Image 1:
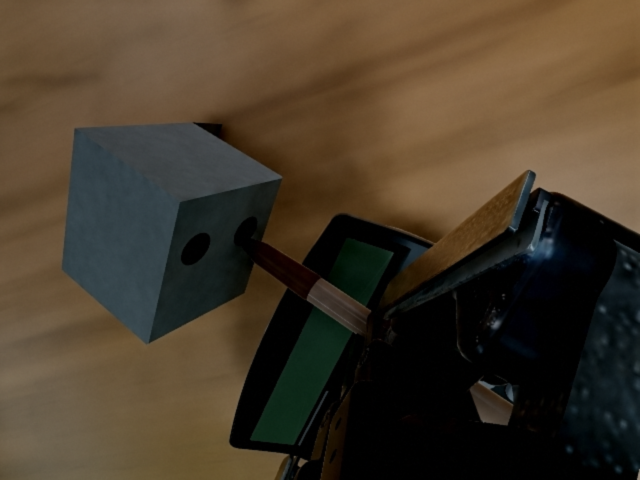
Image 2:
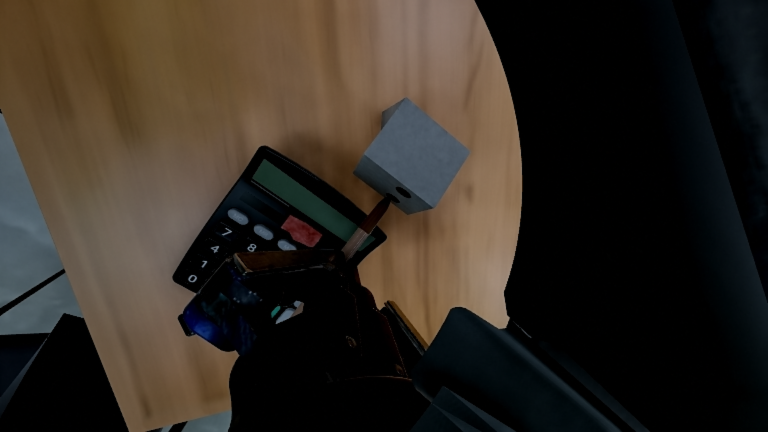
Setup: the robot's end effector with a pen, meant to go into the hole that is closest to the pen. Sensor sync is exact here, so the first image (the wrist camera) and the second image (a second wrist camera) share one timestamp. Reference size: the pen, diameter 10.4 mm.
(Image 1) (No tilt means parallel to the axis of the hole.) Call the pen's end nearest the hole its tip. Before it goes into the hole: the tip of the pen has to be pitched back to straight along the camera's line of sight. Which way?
Away from the lens

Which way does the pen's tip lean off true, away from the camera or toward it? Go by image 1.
Toward

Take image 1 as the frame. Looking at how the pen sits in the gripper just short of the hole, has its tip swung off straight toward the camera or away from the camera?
Its tip has swung 4° toward the camera.

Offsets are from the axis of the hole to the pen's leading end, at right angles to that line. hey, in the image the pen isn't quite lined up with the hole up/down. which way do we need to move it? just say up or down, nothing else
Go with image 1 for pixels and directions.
up

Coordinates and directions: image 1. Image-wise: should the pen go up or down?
Up

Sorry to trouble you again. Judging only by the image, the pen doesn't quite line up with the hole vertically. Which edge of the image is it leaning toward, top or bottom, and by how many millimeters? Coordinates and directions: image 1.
Bottom, 4 mm
